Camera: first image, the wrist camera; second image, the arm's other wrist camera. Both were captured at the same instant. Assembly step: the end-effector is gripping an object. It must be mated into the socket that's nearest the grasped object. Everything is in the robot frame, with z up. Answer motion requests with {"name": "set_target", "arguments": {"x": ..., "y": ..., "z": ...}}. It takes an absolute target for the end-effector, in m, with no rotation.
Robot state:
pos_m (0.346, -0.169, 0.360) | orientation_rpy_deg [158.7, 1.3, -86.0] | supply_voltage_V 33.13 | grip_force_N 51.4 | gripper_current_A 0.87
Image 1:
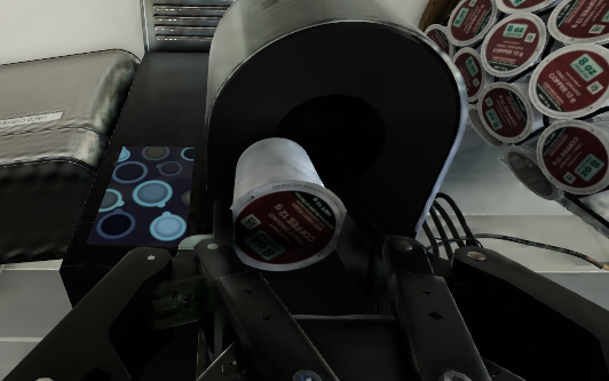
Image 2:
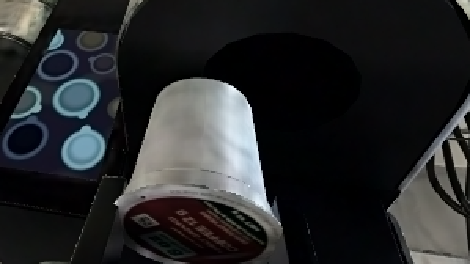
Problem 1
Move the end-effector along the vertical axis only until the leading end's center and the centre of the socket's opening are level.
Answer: {"name": "set_target", "arguments": {"x": 0.346, "y": -0.169, "z": 0.356}}
